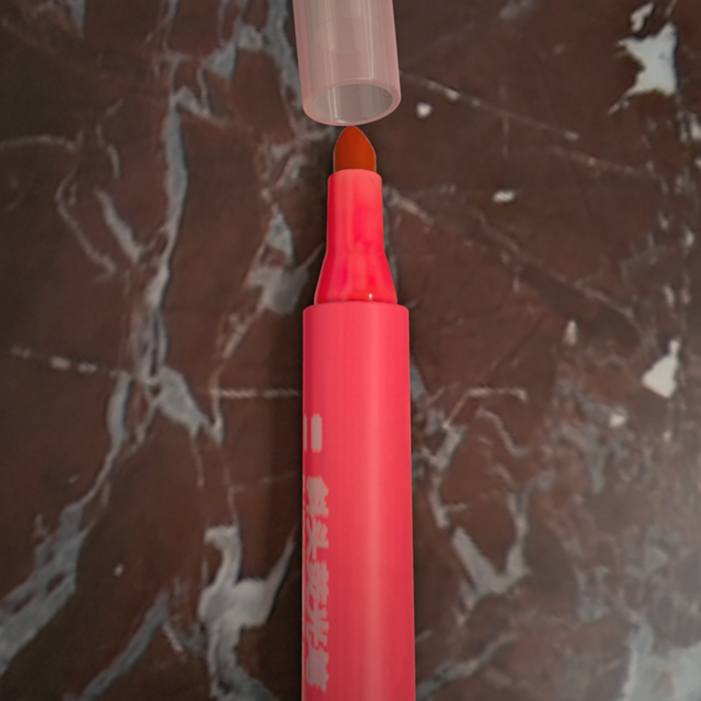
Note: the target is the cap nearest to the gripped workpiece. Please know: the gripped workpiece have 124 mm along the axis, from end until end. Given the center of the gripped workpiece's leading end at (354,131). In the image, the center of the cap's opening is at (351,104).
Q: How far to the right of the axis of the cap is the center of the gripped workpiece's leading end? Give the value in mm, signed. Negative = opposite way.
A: 0

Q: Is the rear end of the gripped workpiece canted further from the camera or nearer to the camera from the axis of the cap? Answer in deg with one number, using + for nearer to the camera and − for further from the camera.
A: 1

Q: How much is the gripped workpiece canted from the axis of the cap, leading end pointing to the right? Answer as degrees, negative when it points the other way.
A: 5

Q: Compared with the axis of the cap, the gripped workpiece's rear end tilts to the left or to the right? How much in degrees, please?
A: 5 degrees left

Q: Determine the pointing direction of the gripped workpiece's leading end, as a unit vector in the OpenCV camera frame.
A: [-0.01, -0.99, 0.11]

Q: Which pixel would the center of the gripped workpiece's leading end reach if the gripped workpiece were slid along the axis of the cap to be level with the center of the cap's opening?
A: (351,104)

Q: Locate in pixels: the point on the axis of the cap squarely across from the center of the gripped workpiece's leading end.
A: (354,131)

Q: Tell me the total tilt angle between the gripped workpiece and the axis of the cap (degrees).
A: 5
